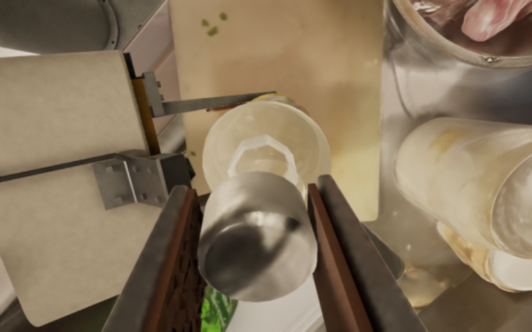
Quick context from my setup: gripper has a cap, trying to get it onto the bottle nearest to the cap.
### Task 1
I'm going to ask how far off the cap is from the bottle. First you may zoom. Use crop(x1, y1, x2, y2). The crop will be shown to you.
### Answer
crop(130, 110, 330, 310)
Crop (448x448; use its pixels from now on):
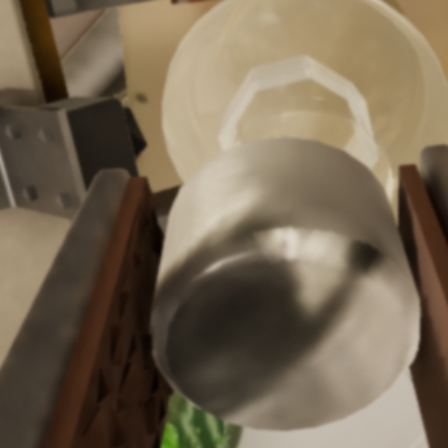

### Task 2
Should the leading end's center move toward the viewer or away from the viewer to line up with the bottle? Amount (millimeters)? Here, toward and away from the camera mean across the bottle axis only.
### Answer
7.4 mm toward

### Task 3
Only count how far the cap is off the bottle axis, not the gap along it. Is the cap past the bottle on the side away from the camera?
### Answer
Yes

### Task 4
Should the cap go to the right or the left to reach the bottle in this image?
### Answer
The right

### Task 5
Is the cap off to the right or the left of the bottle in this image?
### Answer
The left

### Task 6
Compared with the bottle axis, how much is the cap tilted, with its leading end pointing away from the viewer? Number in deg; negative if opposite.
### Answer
-15.1

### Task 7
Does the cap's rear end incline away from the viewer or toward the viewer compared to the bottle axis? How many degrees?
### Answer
15.1° away

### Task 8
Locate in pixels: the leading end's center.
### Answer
(281, 234)

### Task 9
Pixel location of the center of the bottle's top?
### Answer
(298, 147)

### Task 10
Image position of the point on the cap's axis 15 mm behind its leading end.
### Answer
(286, 317)

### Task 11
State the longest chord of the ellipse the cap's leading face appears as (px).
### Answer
226

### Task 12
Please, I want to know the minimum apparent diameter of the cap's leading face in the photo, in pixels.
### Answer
179

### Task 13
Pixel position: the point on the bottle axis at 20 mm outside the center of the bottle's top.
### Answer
(305, 191)

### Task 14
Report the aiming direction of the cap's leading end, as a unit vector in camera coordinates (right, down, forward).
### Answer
[-0.07, -0.48, 0.87]

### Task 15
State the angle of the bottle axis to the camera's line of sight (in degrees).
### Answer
15.8

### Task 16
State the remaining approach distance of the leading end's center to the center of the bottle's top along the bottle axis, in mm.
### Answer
15.2 mm

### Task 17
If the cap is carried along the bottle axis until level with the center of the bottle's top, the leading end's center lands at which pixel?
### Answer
(280, 195)
